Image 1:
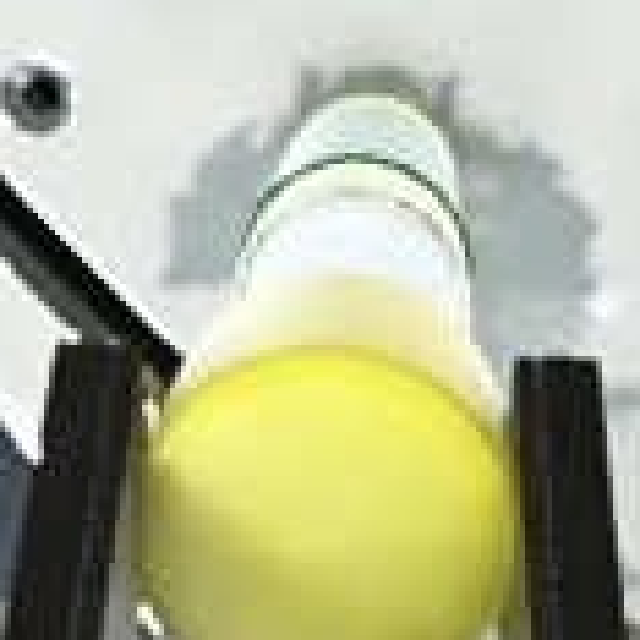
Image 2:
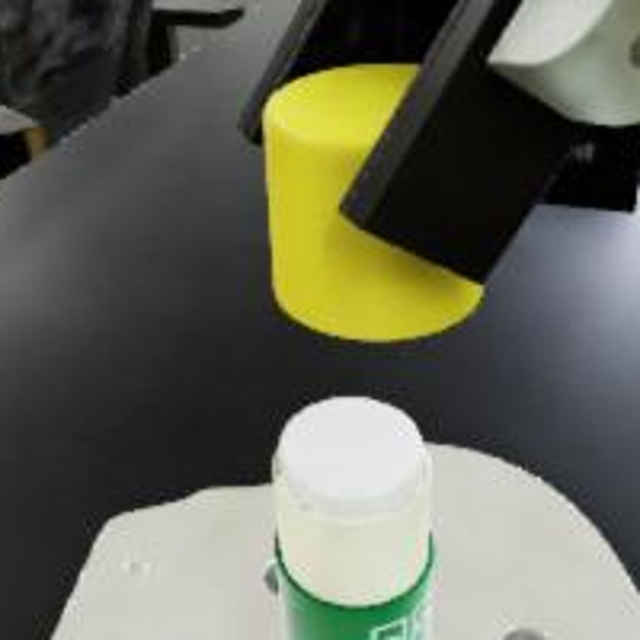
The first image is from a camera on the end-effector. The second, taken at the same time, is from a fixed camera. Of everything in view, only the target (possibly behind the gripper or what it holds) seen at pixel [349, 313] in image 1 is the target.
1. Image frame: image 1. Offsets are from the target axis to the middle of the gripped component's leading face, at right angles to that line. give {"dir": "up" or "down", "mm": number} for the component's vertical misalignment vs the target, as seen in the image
{"dir": "down", "mm": 5}
